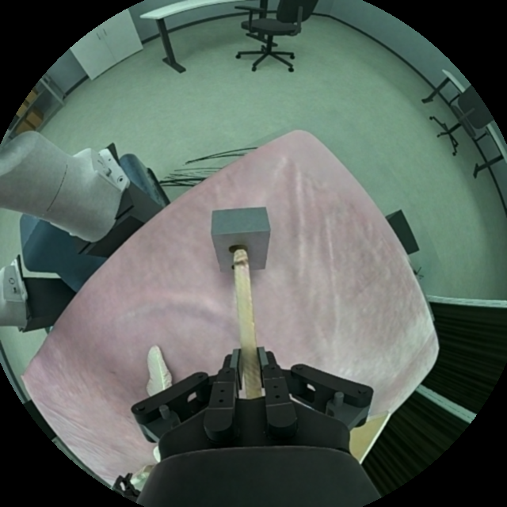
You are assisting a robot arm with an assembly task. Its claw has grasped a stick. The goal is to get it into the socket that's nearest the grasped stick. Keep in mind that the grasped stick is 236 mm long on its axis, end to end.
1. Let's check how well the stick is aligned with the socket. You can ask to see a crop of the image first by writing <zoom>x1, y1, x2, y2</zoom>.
<zoom>220, 220, 320, 320</zoom>
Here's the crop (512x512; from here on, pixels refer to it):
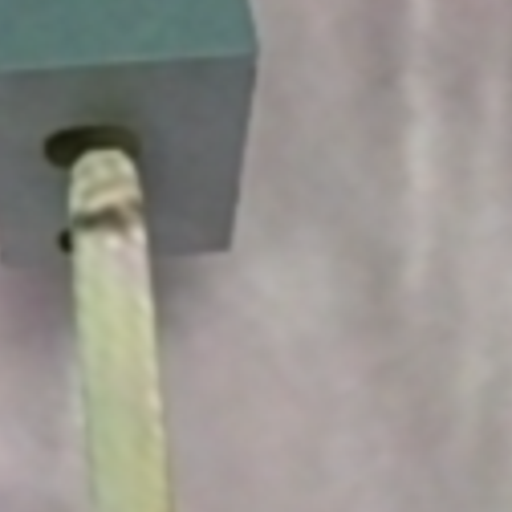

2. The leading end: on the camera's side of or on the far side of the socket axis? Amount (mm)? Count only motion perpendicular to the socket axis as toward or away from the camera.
Camera's side, 0.1 mm

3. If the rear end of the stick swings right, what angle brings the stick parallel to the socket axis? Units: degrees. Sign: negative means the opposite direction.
0

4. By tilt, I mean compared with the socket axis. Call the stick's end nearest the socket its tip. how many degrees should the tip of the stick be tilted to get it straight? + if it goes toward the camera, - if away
-11°

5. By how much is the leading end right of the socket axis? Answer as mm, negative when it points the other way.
2.3

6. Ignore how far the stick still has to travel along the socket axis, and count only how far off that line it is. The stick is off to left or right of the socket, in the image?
Right
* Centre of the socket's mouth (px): (90,147)
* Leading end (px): (102,156)
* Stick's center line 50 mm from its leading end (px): (122,401)
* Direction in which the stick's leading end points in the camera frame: [-0.10, -0.92, 0.38]
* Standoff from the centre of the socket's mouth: 2.6 mm
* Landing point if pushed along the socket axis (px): (101,146)
